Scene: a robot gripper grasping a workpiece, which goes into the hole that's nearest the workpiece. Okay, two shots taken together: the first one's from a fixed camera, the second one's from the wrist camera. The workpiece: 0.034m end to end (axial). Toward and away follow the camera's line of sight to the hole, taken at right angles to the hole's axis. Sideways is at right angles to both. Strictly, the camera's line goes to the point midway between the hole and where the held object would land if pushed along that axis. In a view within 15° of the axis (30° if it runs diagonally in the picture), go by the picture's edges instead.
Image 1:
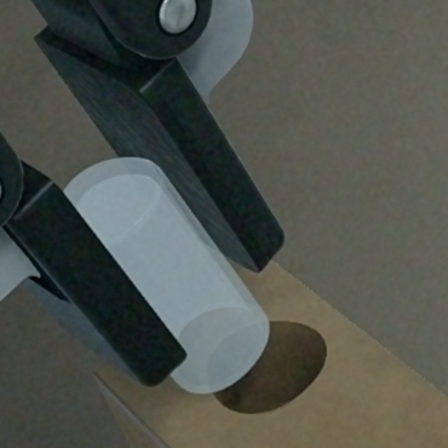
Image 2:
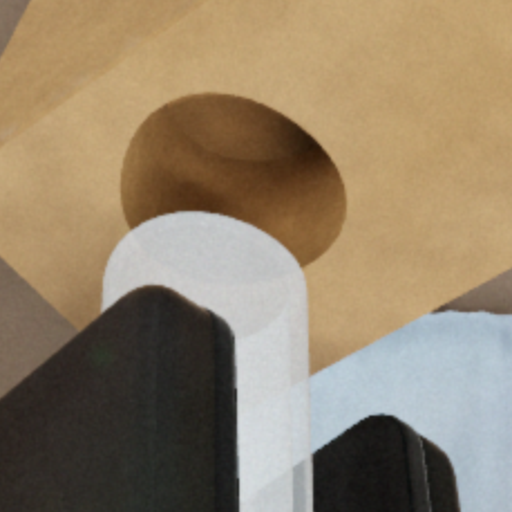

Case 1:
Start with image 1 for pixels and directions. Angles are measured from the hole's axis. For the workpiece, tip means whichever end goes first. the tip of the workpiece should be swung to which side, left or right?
left

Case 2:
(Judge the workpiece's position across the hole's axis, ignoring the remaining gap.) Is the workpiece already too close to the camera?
No

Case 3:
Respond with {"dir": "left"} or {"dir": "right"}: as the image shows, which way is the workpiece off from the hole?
{"dir": "left"}

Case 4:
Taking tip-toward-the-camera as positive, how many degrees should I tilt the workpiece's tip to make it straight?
5 degrees

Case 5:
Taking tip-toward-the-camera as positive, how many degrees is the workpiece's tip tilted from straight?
-5 degrees
